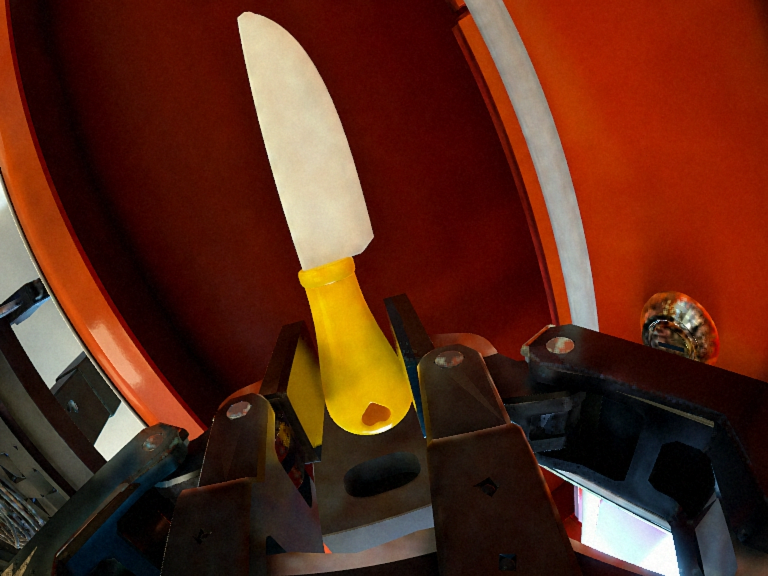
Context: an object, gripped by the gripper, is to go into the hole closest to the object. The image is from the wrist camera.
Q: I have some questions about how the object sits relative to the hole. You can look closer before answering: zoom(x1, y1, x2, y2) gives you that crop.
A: zoom(160, 156, 580, 576)
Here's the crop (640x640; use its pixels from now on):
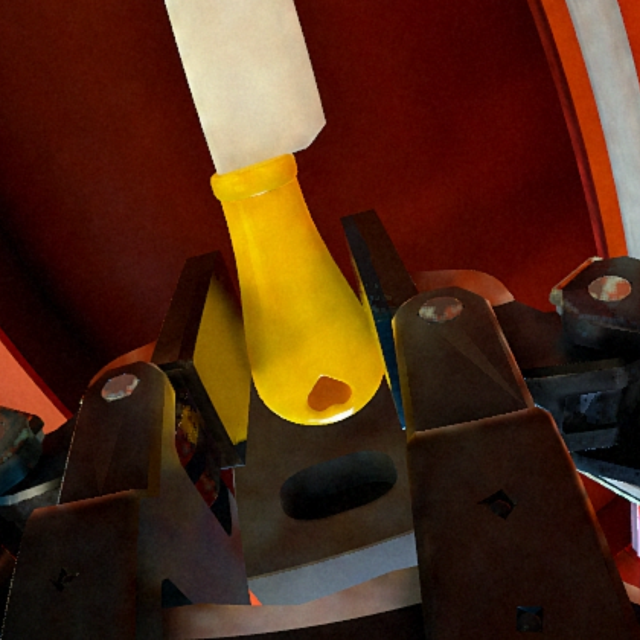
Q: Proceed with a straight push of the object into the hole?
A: Not yet. Shift the object 5.1 mm left and 4.6 mm to the near side. Then push it straight in.
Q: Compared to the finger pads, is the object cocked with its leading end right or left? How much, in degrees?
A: right, 1°
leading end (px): (334, 411)
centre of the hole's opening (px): (337, 484)
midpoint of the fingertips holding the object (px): (293, 278)
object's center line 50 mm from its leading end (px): (262, 194)
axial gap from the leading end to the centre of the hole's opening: 17.7 mm
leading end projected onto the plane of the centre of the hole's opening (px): (353, 463)
